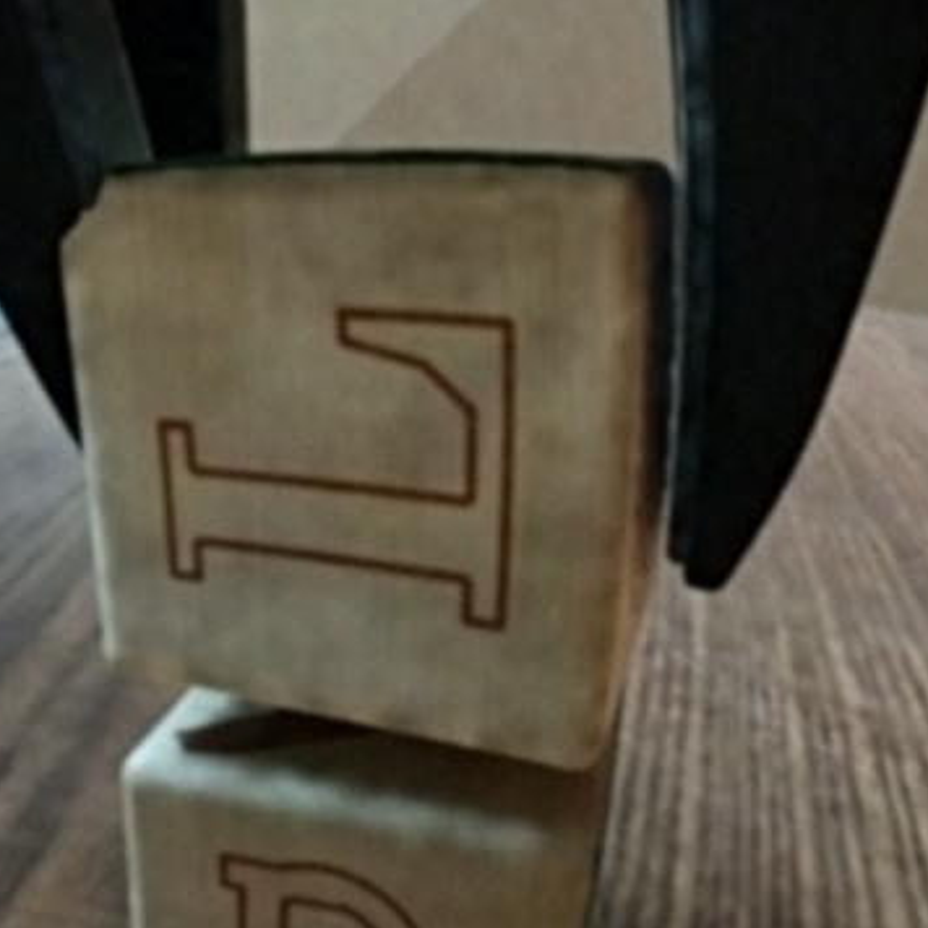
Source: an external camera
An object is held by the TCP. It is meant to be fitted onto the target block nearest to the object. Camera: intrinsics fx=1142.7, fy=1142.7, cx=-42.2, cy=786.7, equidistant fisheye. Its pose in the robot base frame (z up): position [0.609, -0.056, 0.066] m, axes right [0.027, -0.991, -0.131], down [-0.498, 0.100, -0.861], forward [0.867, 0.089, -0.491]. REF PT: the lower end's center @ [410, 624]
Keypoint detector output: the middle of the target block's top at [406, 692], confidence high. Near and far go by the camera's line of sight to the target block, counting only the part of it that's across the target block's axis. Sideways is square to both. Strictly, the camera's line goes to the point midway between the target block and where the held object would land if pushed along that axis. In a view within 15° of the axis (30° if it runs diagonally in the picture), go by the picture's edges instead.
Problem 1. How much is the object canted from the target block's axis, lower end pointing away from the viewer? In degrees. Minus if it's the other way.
1
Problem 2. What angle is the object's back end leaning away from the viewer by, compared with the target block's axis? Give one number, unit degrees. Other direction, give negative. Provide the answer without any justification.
-1
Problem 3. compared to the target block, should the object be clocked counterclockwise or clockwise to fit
counterclockwise
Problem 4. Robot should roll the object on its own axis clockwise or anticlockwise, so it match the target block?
anticlockwise
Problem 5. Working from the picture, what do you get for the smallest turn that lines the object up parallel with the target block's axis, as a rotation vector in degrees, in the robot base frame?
[1, 1, 0]
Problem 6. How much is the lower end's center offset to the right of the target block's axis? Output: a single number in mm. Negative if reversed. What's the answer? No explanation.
0.1
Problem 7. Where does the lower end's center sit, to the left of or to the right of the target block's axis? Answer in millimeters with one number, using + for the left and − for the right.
-0.1
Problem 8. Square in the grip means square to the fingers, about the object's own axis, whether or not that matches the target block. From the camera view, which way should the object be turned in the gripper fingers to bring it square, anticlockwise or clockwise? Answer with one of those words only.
anticlockwise
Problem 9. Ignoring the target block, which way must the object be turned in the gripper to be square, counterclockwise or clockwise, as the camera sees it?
It must be turned counterclockwise in the gripper.
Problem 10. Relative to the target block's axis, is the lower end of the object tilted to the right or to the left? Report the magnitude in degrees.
0°
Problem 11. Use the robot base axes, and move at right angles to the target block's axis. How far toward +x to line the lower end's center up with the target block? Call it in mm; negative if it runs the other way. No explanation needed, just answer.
0.4
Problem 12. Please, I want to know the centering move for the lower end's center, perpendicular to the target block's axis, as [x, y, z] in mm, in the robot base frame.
[0.4, -0.1, 0.0]
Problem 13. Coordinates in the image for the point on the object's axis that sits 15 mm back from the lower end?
[411, 396]
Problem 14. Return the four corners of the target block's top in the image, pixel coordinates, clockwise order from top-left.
[269, 591], [632, 641], [606, 850], [112, 758]
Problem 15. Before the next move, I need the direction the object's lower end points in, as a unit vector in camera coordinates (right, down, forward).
[0.14, 0.85, 0.51]
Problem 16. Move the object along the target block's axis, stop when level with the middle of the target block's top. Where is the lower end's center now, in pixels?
[407, 695]
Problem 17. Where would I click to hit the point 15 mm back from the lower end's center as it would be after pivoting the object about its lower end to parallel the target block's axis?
[412, 395]
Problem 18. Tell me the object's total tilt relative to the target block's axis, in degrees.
1
